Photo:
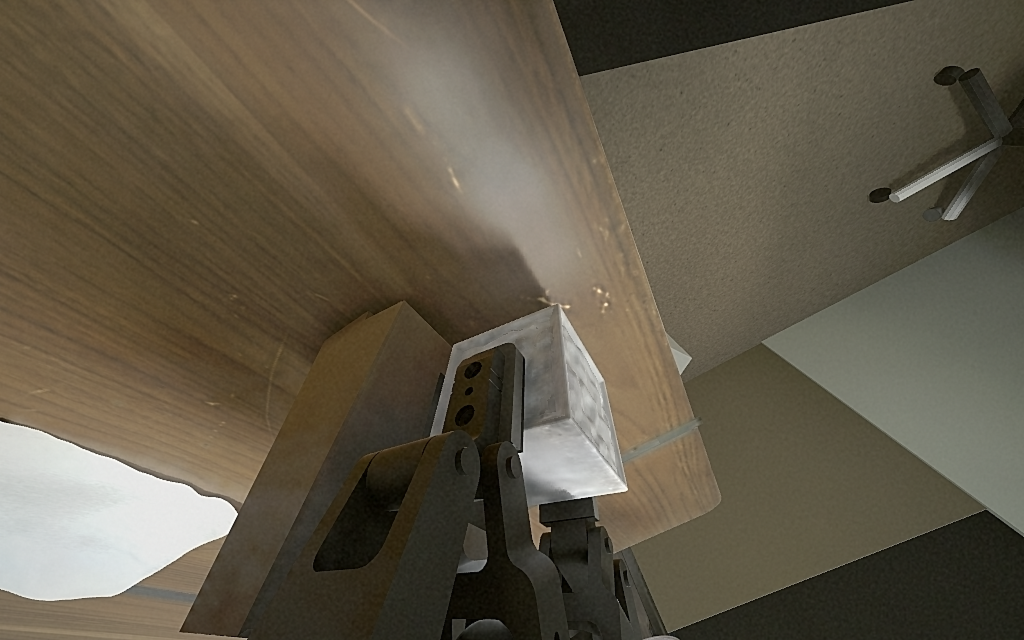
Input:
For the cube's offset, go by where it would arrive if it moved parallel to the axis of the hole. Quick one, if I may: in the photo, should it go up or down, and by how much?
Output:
Down, 9.5 mm
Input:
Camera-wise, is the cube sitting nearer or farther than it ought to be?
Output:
nearer
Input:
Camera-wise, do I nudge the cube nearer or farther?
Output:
farther
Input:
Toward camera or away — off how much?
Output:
4.6 mm toward the camera.
